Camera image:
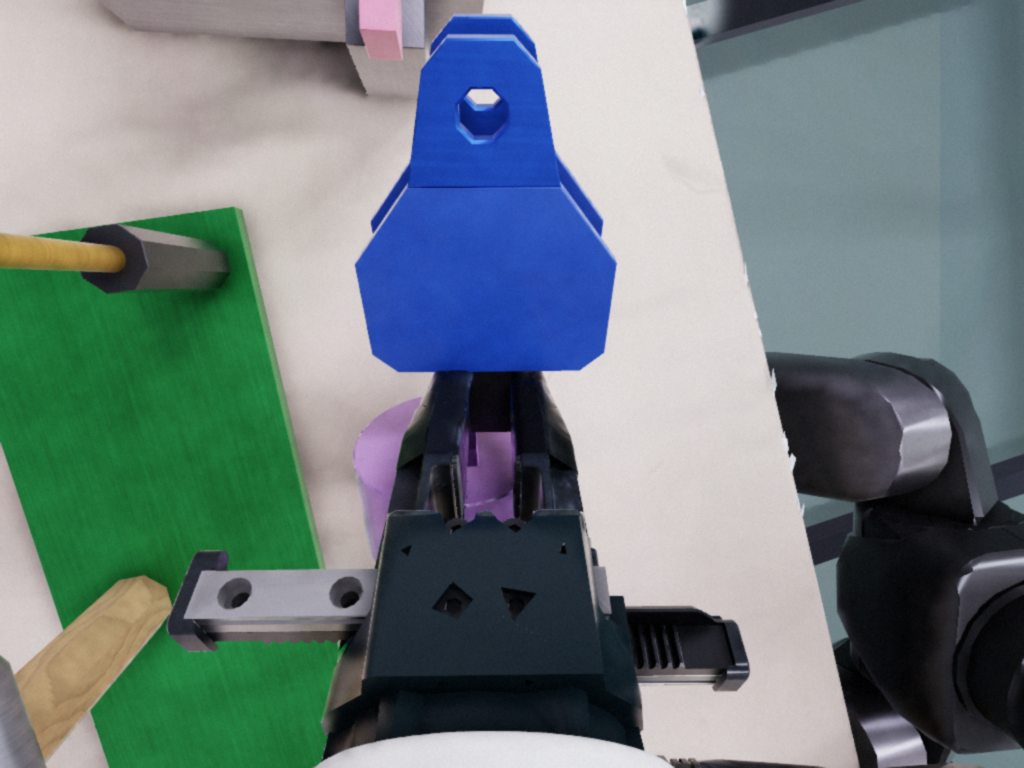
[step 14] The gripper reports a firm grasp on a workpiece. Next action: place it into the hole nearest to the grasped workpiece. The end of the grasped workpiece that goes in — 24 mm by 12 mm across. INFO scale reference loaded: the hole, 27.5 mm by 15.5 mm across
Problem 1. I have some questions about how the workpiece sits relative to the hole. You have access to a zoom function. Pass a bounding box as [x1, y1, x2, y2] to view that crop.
[240, 70, 660, 490]
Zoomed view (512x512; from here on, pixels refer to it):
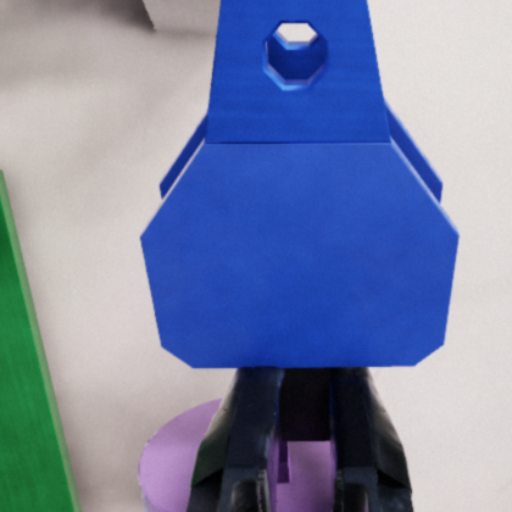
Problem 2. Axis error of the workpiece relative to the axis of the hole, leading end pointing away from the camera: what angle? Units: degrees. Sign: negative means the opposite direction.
11
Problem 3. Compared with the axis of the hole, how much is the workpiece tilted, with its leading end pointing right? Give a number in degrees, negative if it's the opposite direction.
1
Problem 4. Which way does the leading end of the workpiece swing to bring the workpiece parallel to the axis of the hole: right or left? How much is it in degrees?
Left, 1°
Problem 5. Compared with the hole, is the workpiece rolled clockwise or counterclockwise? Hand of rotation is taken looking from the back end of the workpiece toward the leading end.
Clockwise
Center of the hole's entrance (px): [259, 452]
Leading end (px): [306, 408]
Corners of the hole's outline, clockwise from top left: [230, 424], [286, 421], [291, 482], [228, 486]
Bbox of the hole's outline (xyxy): [228, 421, 291, 486]
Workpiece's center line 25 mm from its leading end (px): [304, 328]
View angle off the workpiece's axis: 47°
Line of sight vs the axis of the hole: 55°
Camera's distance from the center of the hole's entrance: 18.5 cm
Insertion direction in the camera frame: [0.00, 0.87, 0.50]
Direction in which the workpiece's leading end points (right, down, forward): [-0.01, 0.75, 0.66]
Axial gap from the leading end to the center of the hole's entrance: 12.8 mm
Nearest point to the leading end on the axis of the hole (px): [256, 410]
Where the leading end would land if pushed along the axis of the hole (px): [307, 449]
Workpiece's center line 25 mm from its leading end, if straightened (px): [304, 318]
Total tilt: 11°
